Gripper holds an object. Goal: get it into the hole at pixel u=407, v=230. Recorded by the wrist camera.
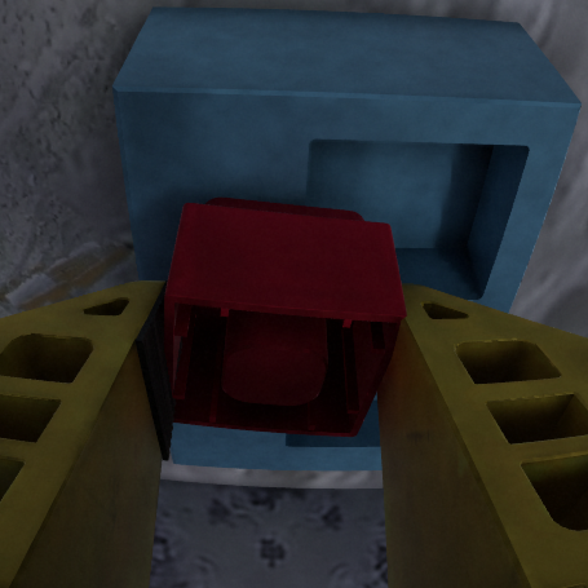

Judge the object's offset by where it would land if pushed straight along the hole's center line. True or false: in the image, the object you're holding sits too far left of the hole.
True

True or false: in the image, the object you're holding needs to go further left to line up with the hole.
False

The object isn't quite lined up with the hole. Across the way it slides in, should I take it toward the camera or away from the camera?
toward

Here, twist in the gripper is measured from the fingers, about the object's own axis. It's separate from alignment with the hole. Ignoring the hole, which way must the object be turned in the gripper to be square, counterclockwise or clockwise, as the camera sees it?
It must be turned counterclockwise in the gripper.

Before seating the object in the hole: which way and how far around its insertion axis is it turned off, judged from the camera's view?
clockwise 5.6°
